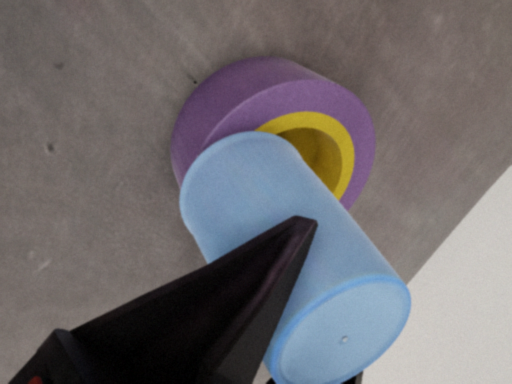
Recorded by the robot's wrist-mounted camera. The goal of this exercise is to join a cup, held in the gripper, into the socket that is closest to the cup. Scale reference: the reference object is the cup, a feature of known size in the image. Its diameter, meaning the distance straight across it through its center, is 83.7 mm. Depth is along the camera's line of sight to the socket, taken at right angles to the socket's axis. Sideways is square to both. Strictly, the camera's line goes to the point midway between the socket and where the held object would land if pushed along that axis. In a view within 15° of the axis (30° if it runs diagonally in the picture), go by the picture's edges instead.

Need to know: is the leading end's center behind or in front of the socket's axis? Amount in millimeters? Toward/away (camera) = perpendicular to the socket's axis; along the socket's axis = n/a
In front, 21.5 mm
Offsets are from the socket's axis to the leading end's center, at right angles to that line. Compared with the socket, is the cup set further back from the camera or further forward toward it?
Further forward
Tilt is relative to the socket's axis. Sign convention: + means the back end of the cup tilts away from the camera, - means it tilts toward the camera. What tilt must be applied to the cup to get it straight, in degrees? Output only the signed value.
+7
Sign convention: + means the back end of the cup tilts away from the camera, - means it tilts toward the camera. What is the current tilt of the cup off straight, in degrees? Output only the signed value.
-7
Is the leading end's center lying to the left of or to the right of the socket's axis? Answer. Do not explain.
Left
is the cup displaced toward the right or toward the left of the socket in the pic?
toward the left
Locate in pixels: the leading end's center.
(247, 195)
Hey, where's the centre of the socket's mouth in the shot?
(289, 185)
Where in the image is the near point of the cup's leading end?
(207, 147)
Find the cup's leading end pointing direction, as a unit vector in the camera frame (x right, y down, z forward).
[-0.34, -0.46, 0.82]
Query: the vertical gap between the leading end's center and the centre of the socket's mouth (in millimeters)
6.7 mm
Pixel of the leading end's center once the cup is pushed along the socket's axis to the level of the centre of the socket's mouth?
(243, 189)
